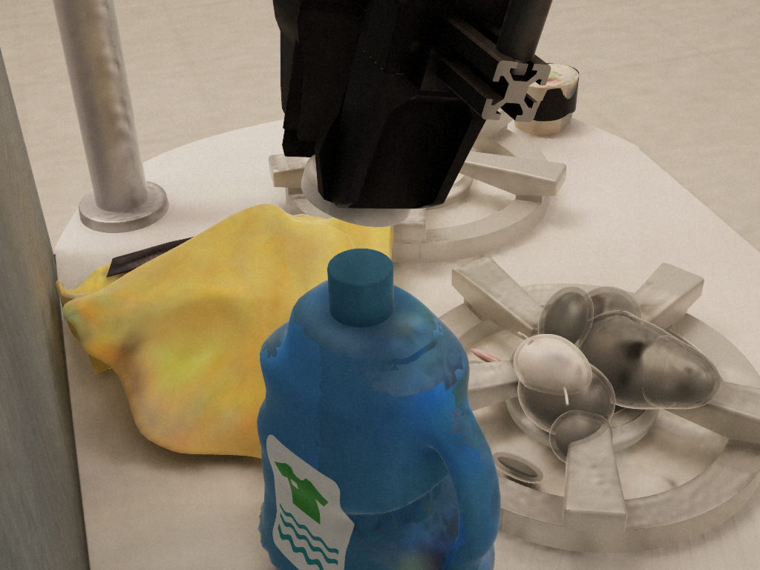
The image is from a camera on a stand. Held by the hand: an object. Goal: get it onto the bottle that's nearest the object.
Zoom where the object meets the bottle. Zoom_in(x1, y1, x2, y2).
zoom_in(250, 170, 430, 350)
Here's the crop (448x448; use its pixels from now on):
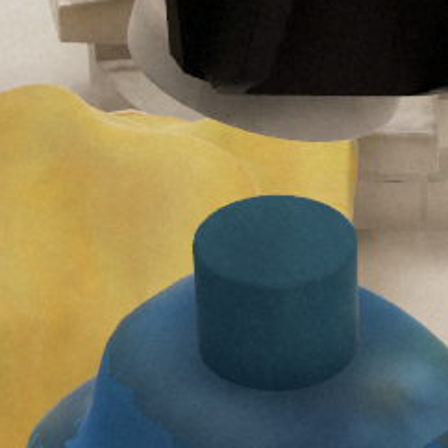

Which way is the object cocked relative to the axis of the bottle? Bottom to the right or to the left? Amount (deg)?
Left, 16 degrees

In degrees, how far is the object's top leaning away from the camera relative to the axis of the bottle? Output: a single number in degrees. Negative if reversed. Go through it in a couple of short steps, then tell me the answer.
If it were straight, the object would be seen about 60° from end-on
It's seen about 64° from end-on
Its top leans 64 - 60 = 4° further from the camera, so its bottom points nearer to the camera
Final answer: 4

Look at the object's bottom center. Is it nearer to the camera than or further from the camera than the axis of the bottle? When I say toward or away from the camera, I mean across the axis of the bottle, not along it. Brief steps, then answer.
Bottom at (262, 71), bottle at (275, 237)
Gap along the axis ≈ 18.4 mm
Pushed straight on, it lands at (269, 241)
Its miss has a component of 4.5 px nearer to the camera
Scale that way ≈ 6.01 px/mm
Offset = 4.5 / 6.01 = 0.7 mm
Final answer: Nearer

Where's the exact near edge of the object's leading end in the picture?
(267, 139)

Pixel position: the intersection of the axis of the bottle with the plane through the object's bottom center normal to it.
(268, 66)
